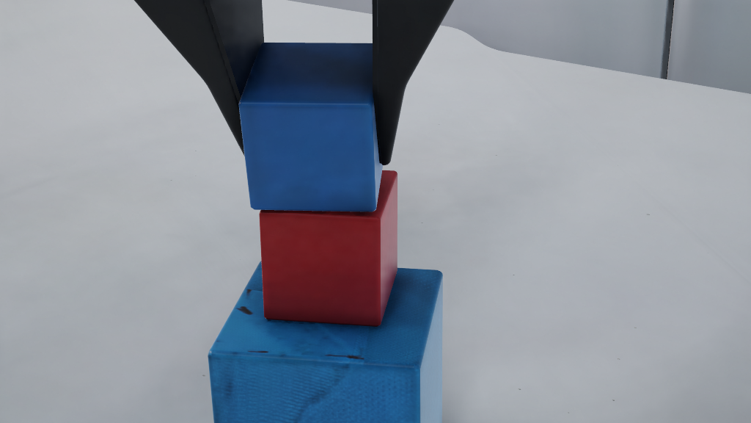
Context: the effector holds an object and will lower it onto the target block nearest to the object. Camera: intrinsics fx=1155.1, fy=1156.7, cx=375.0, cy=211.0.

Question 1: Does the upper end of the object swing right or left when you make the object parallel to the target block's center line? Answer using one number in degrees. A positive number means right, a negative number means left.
2

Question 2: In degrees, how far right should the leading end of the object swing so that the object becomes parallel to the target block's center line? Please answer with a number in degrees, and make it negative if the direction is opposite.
-2
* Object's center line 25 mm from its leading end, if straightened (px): [317, 77]
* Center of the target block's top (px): [331, 189]

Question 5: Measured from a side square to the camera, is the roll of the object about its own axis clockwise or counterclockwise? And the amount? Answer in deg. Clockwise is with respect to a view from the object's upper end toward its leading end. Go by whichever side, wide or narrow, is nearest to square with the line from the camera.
Clockwise, 10°
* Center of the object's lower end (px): [320, 177]

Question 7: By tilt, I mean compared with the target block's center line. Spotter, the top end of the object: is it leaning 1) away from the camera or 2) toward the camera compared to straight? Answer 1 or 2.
2

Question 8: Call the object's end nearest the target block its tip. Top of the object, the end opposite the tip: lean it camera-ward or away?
Away
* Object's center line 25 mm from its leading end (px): [313, 85]

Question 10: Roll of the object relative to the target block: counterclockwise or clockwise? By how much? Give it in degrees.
Counterclockwise, 4°

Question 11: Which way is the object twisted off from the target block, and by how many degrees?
Counterclockwise, 4°
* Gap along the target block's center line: 3 mm
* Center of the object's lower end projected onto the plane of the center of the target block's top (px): [321, 189]
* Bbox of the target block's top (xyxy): [257, 164, 398, 218]
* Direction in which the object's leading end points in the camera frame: [0.04, 0.81, 0.58]
